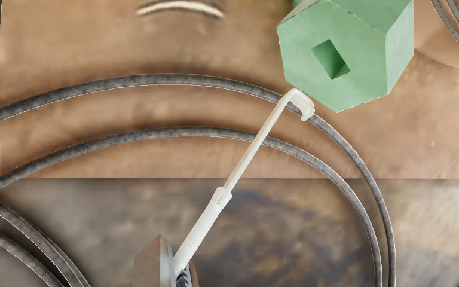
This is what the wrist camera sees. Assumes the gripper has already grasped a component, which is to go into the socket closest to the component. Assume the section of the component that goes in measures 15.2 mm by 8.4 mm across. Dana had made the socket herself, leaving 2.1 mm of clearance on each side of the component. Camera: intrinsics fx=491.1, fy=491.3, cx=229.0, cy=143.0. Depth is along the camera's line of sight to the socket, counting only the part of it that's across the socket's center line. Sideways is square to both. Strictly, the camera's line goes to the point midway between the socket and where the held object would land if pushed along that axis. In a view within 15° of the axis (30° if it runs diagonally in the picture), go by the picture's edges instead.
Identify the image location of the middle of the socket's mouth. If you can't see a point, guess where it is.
x=330, y=60

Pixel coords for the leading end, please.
x=301, y=98

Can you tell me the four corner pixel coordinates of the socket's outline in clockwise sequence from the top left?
x=310, y=48, x=329, y=38, x=351, y=71, x=331, y=79

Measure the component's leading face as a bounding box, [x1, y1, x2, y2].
[286, 86, 316, 111]

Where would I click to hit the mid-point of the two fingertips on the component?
x=165, y=261

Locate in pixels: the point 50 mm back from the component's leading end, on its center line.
x=252, y=178

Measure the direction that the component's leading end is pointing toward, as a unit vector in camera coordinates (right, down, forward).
[0.48, -0.69, 0.55]

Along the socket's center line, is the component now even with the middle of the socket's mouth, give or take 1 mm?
No

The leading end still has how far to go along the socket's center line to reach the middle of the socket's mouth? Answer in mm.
31.8 mm

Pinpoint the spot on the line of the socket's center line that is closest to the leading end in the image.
x=301, y=95

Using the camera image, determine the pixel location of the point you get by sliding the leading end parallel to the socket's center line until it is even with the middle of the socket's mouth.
x=330, y=63

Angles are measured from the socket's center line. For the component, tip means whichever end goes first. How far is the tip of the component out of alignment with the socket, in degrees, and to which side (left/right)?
6 degrees, left

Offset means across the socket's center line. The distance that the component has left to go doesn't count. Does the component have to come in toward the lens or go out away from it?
in

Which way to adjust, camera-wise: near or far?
Near.

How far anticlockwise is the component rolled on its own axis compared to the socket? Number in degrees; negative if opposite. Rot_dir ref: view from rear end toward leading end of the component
13

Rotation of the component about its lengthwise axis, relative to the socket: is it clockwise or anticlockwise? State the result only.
Anticlockwise

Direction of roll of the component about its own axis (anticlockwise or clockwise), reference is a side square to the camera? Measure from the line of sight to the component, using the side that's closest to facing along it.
Clockwise

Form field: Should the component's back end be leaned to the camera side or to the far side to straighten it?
The back end should be leaned 3° to the camera side.

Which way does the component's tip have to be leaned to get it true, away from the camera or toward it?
Away

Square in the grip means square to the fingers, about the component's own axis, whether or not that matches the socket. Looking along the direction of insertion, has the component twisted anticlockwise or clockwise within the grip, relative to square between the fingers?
anticlockwise

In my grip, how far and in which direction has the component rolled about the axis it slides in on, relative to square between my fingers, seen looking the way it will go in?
15° counterclockwise
